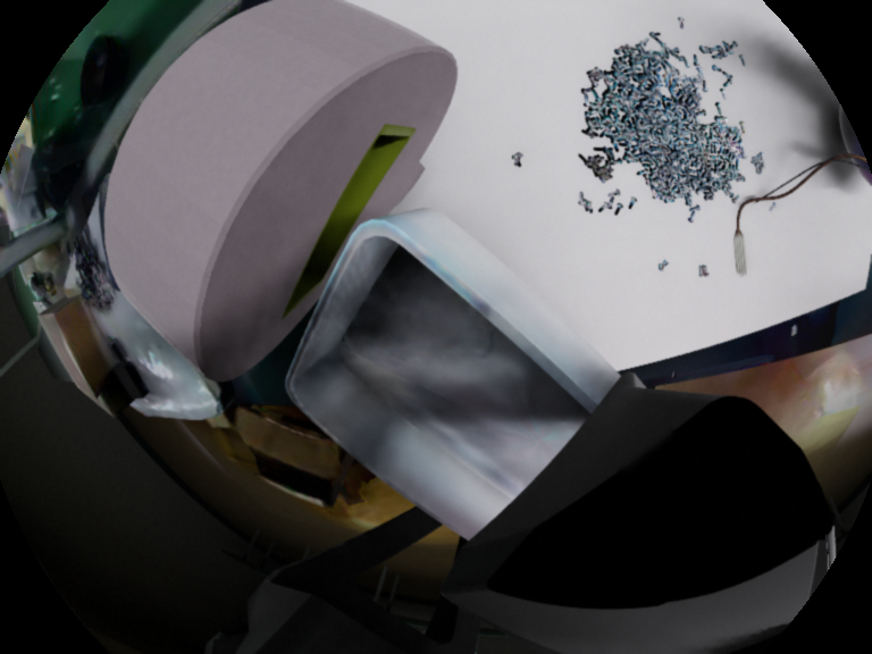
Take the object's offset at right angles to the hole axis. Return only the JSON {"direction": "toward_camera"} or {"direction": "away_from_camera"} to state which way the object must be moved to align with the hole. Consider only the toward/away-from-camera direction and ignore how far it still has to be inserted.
{"direction": "away_from_camera"}

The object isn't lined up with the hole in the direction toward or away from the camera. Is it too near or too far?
Too near

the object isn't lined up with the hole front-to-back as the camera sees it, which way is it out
forward, toward the camera

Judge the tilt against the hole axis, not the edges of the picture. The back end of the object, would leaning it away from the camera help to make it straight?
Yes

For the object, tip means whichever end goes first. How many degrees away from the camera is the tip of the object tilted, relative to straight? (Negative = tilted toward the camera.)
11°

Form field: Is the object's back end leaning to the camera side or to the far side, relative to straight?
The back end leans 11° to the camera side.

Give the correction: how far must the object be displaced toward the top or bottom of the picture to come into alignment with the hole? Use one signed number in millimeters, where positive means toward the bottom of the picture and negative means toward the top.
-18.6 mm

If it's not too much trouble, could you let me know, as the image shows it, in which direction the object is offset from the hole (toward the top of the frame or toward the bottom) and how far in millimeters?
Toward the bottom of the frame, 18.6 mm

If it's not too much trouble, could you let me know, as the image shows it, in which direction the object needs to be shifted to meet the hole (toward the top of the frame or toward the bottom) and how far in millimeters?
Toward the top of the frame, 18.6 mm

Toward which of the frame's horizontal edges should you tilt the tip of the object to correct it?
Toward the bottom edge

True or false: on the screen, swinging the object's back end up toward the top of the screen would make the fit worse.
False

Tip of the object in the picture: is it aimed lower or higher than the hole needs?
higher
